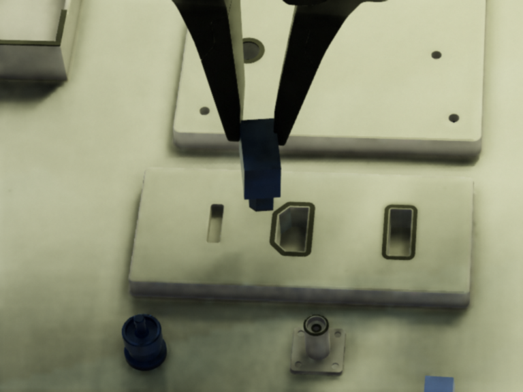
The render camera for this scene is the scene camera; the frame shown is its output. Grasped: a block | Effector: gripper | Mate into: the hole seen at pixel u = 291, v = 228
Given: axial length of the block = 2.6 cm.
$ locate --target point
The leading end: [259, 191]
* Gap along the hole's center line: 20.7 mm
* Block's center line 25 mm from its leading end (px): [259, 146]
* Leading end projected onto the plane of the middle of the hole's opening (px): [263, 227]
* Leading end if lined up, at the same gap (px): [288, 192]
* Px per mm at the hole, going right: 2.9
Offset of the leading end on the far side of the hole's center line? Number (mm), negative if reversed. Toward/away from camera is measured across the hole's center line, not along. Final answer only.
1.8
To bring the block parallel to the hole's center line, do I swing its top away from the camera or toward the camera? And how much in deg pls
Away, 0.8 degrees
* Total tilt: 4.1 degrees
